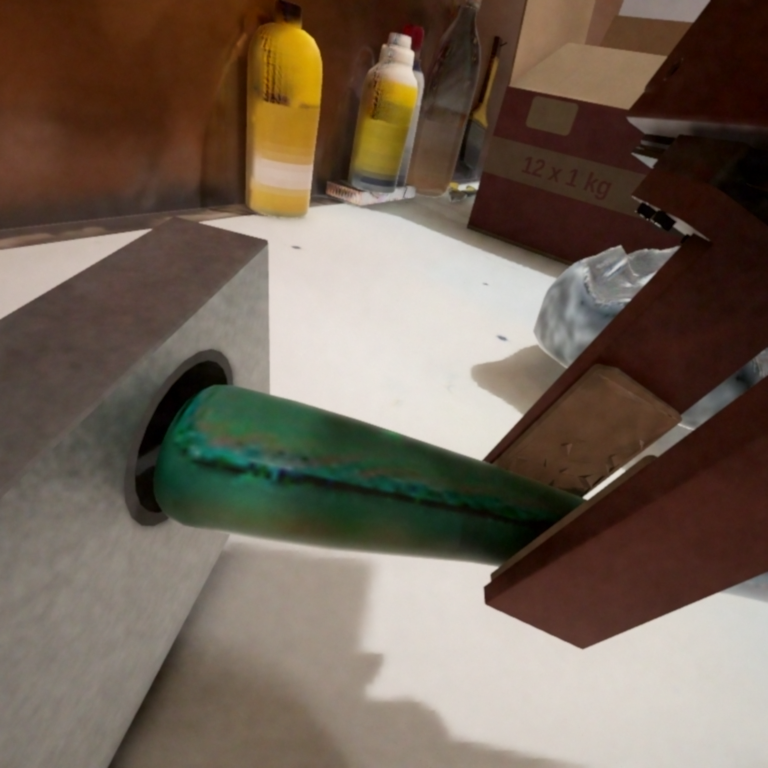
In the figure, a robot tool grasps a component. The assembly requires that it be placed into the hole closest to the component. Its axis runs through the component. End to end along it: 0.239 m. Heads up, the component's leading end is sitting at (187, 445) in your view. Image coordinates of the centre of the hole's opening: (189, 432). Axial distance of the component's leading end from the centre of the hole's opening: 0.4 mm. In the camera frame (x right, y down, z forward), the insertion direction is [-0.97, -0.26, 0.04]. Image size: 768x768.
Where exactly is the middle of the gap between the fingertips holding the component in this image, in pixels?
(524, 544)

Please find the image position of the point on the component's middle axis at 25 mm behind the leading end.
(300, 471)

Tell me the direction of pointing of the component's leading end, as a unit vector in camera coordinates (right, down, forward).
[-0.98, -0.22, 0.00]

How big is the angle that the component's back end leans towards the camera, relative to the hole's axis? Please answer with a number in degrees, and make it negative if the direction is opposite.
-2

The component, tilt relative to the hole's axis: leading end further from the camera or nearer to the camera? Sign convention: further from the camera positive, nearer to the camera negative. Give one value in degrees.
-2

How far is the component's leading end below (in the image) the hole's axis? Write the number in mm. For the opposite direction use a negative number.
2.7

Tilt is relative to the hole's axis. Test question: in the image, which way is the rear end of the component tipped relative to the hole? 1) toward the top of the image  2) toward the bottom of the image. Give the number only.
1
